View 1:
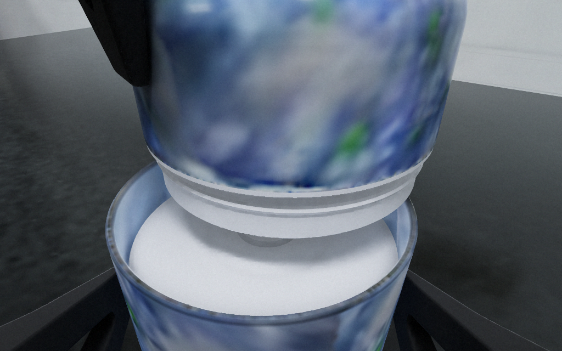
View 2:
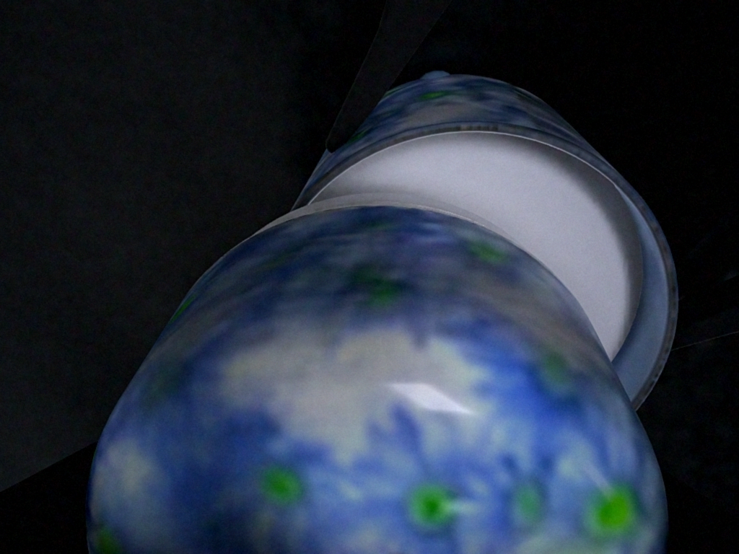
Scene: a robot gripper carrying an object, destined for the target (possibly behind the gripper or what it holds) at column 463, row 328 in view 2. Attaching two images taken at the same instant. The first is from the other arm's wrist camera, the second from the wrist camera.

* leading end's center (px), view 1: (288, 158)
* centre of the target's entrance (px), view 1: (264, 194)
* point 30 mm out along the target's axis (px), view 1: (264, 98)
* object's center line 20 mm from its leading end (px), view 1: (289, 102)
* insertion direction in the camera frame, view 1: [-0.02, 0.85, 0.52]
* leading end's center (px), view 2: (382, 371)
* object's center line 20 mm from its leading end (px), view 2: (378, 430)
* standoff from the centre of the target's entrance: 2 mm
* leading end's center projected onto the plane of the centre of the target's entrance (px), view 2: (382, 365)
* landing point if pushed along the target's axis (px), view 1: (288, 165)
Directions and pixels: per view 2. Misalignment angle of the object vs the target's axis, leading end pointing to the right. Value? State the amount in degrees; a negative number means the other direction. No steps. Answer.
-1
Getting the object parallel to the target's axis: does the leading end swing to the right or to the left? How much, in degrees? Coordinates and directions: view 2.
1 degree right
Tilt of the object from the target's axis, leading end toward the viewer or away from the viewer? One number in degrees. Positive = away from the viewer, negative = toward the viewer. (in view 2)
-1
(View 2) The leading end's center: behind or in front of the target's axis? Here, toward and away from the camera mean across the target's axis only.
behind
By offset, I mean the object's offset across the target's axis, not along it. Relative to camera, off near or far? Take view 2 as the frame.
Far
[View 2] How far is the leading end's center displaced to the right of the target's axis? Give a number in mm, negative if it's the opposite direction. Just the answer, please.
-17
